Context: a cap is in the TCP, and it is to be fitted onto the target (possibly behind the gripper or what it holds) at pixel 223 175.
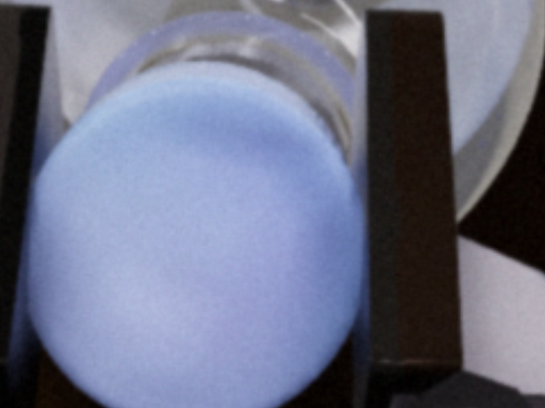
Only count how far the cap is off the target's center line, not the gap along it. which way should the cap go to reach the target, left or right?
right
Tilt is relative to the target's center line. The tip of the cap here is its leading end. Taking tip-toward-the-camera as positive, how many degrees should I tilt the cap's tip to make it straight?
14 degrees
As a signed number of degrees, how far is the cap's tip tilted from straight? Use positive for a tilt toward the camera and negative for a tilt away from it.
-14°
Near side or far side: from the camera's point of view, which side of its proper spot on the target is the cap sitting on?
Far side
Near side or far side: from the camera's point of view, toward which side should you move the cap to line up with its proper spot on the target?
Near side
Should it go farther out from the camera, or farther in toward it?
Farther in toward the camera, 3 mm.
